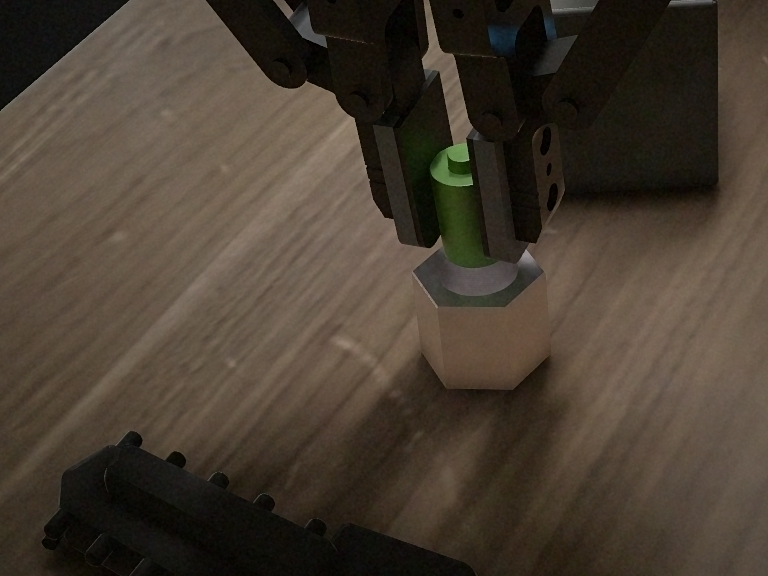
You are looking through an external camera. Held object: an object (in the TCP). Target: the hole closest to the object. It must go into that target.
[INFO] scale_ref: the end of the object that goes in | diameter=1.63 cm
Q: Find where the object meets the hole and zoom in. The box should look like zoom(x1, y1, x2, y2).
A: zoom(380, 110, 630, 360)
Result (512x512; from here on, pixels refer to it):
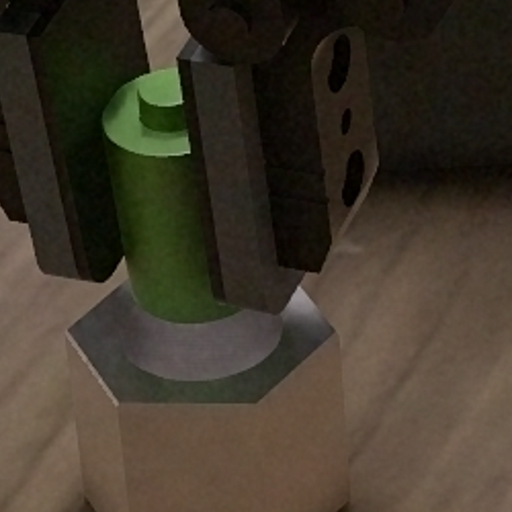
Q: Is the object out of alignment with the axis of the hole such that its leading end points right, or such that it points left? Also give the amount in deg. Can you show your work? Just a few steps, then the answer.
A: Leading end at (199, 279)
20 mm back along its center line: (178, 143)
If it were straight, that would be at (186, 136)
The difference has a component of 8.2 px left
At about 8.91 px/mm, that's 8.2 / 8.91 = 0.9 mm
Its rear end leans asin(0.9 / 20) = 3° that way, so its leading end points right
Answer: 3 deg right
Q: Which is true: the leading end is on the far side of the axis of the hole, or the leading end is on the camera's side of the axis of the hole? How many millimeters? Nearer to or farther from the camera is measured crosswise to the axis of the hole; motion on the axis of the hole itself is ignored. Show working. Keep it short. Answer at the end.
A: Leading end at (199, 279), hole at (200, 330)
Gap along the axis ≈ 3.9 mm
Pushed straight in, it lands at (202, 306)
Its miss has a component of 23.5 px away from the camera
Scale that way ≈ 5.16 px/mm
Offset = 23.5 / 5.16 = 4.6 mm
Answer: 4.6 mm to the far side
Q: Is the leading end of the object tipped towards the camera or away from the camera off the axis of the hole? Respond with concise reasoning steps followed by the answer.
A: If it were straight, the object would be seen about 54° from end-on
It's seen about 51° from end-on
Its rear end leans 54 - 51 = 3° towards the camera, so its leading end points away from the camera
Answer: away
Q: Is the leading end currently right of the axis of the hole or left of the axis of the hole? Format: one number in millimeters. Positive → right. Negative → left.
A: +0.4
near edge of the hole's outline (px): (205, 380)
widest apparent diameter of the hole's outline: 164 px
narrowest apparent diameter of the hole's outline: 98 px
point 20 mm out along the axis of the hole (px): (187, 188)
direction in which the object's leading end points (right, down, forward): [0.15, 0.75, 0.64]
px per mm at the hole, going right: 8.7
